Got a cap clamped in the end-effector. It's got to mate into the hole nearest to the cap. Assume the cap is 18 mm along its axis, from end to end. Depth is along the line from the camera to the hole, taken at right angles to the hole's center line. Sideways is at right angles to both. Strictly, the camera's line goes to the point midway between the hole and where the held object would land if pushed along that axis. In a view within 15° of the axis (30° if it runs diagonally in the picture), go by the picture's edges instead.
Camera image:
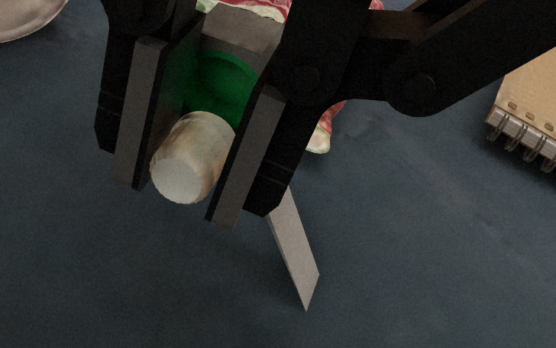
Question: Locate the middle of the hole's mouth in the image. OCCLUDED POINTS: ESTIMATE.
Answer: (218, 93)

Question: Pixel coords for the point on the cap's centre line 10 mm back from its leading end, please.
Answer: (189, 161)

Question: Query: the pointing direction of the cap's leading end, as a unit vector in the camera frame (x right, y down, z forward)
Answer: [0.31, -0.50, 0.81]

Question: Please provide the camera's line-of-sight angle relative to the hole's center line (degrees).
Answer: 40

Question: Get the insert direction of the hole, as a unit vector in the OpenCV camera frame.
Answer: [0.35, -0.57, 0.75]

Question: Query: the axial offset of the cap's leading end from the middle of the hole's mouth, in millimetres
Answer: 6.6

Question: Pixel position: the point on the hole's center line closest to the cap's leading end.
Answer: (207, 108)

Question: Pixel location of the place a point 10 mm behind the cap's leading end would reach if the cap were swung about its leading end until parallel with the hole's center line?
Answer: (188, 164)

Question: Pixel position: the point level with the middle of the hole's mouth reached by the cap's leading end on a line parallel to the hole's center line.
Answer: (216, 124)

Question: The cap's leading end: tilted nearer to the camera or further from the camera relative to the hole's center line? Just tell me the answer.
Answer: Further

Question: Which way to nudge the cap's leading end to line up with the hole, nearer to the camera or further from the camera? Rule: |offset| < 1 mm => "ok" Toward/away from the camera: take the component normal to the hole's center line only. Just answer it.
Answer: Nearer

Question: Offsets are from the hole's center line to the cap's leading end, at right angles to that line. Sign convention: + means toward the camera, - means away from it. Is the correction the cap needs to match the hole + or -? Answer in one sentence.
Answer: The correction is +.
